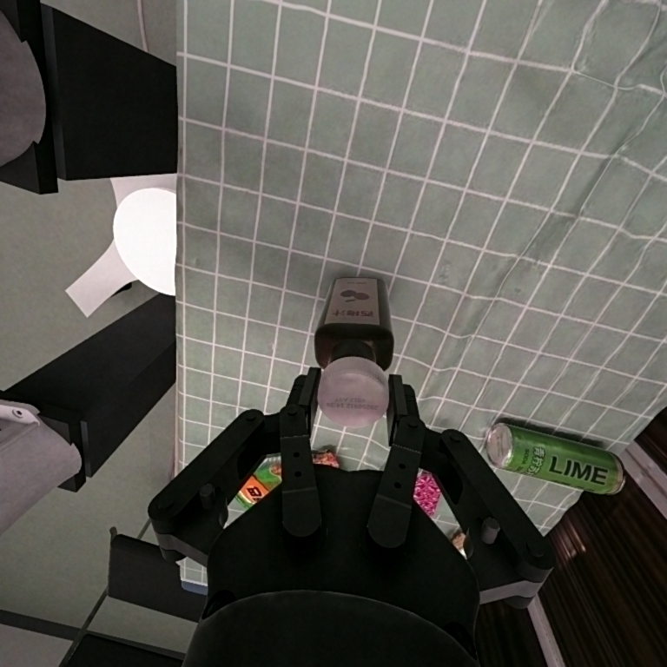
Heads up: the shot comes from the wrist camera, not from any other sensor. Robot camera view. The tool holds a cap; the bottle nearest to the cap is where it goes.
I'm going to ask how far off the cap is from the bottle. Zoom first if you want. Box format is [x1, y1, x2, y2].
[290, 310, 420, 440]
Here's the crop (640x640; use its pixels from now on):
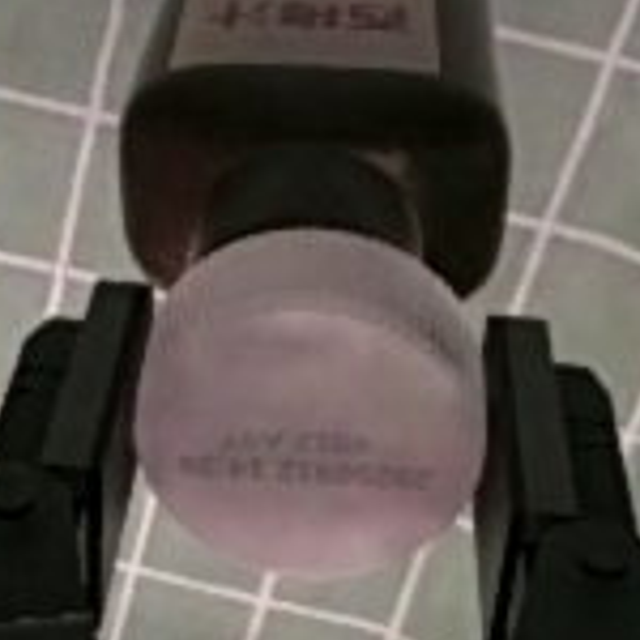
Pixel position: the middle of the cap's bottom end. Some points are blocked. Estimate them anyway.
(313, 370)
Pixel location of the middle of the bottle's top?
(300, 324)
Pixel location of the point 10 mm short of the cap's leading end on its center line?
(309, 421)
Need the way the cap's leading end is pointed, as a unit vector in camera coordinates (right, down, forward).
[0.10, -0.46, 0.88]
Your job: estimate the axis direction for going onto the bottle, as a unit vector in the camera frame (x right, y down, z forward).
[0.10, -0.47, 0.88]
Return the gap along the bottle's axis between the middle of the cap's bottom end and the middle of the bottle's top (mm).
23.4
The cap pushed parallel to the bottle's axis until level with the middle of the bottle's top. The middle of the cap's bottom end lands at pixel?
(320, 266)
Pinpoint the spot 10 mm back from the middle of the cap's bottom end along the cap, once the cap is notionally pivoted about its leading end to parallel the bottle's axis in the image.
(309, 421)
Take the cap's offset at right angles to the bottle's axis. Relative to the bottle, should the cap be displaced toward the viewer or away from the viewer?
Away from the viewer
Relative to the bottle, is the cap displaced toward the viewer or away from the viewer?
Toward the viewer
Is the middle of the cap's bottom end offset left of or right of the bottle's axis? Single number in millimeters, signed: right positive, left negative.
2.2
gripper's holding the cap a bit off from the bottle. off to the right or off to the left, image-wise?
to the right
